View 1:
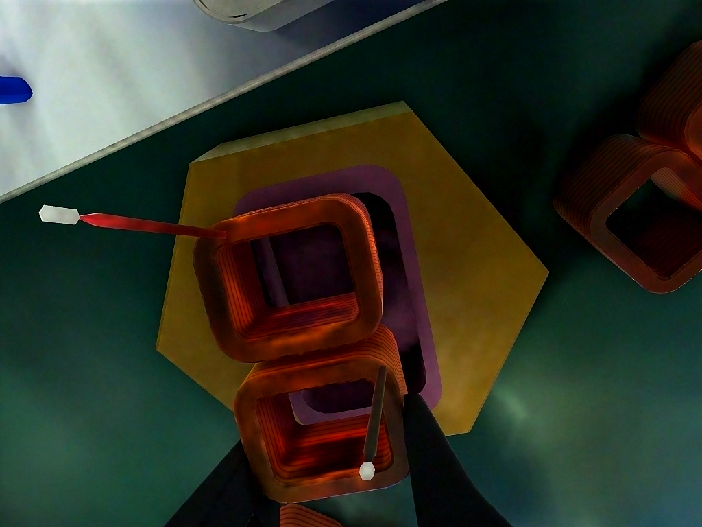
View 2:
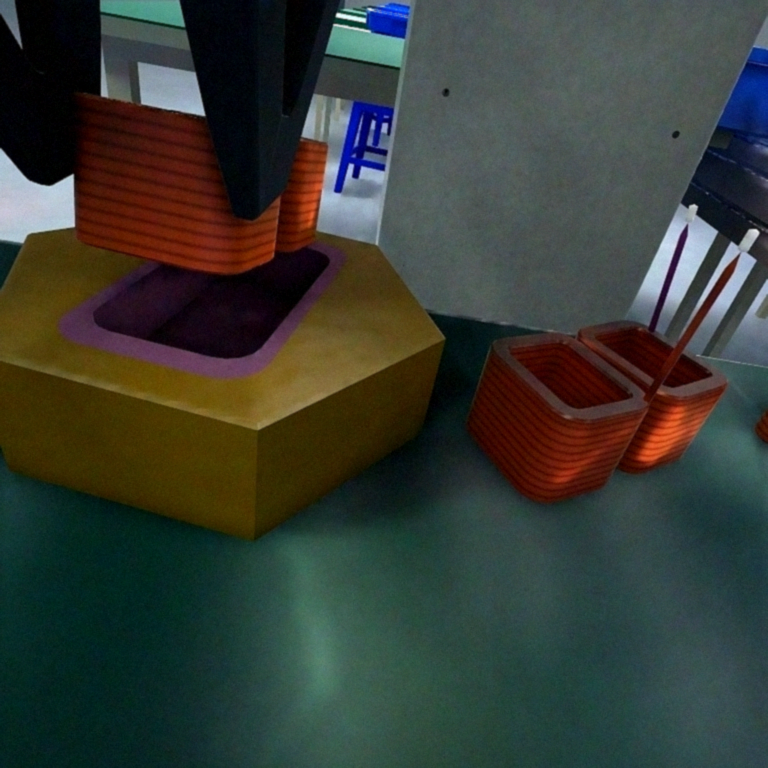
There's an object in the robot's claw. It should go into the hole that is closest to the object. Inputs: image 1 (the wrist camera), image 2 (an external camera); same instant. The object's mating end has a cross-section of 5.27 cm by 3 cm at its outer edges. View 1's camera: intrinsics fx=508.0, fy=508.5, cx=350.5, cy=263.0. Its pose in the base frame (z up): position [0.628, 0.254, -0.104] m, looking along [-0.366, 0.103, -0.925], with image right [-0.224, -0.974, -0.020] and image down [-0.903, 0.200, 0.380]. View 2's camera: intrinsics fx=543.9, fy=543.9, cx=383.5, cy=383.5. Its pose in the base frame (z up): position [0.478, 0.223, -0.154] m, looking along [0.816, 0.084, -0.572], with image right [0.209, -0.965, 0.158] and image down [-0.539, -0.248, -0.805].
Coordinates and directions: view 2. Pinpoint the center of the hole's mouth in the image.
[229, 282]

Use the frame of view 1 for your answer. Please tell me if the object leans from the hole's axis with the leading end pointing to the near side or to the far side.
Far side

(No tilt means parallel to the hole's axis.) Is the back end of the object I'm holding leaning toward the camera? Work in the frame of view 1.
Yes.

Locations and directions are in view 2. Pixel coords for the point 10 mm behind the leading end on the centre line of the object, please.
[219, 190]

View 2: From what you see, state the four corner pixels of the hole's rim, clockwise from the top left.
[74, 321], [218, 226], [336, 255], [246, 366]

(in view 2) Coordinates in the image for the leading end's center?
[215, 240]

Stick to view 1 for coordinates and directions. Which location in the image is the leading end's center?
[321, 322]

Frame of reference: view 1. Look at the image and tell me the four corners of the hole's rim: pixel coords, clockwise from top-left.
[244, 217], [387, 186], [430, 396], [308, 417]

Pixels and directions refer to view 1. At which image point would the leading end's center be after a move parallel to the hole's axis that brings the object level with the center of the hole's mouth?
[323, 307]

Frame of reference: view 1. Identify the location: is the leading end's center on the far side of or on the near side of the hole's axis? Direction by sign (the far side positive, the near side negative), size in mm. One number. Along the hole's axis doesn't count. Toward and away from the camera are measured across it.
-1.0

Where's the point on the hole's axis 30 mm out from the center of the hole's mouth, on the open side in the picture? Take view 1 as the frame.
[338, 394]

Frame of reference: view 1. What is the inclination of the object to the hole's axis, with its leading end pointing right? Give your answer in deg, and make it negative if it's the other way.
4

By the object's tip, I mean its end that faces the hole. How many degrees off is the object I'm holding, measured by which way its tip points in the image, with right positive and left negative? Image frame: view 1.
4°

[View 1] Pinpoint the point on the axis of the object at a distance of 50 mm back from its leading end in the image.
[267, 448]

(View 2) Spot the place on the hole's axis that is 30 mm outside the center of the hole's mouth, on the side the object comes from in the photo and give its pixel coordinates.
[228, 128]

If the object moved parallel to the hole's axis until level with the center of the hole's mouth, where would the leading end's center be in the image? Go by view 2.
[216, 273]

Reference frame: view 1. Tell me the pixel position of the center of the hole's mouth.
[344, 313]

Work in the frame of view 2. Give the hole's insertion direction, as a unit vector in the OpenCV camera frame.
[-0.16, 0.80, 0.57]

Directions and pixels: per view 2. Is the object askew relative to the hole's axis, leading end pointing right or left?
Left

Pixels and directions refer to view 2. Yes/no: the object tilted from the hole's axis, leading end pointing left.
Yes
